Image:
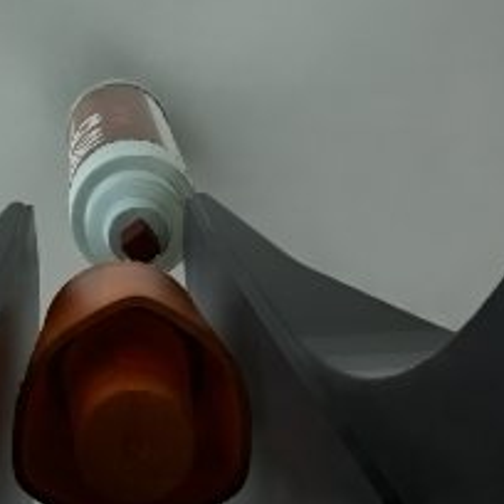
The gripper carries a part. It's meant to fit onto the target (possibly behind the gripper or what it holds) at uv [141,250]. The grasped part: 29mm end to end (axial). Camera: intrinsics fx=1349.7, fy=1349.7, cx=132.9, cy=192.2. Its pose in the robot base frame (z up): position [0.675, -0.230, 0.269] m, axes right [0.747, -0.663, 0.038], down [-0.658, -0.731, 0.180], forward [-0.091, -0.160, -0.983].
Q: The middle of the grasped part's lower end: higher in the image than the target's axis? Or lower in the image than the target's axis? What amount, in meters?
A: 0.0021 m lower
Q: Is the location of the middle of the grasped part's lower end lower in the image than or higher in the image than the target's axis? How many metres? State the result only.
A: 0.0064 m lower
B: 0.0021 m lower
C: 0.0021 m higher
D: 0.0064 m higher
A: B
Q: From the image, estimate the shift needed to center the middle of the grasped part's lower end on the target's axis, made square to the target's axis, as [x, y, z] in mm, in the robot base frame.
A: [3.7, -0.5, 0.0]
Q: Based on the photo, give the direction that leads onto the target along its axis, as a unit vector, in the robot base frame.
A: [0.00, 0.00, -1.00]
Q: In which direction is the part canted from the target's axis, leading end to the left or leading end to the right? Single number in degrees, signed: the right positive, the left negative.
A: 0
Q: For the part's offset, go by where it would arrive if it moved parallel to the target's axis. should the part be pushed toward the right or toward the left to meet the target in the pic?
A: toward the right
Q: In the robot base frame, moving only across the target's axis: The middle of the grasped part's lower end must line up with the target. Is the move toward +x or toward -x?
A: +x
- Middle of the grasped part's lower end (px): (122, 337)
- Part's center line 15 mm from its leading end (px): (127, 387)
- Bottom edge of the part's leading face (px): (122, 413)
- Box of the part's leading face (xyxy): [42, 259, 201, 413]
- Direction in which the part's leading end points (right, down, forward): [-0.04, -0.18, 0.98]
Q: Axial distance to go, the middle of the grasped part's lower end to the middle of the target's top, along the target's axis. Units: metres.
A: Can't tell exactly from nearly end-on: roughly 0.0160 to 0.0330 m. A side view would help.
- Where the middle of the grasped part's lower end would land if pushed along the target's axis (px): (114, 267)
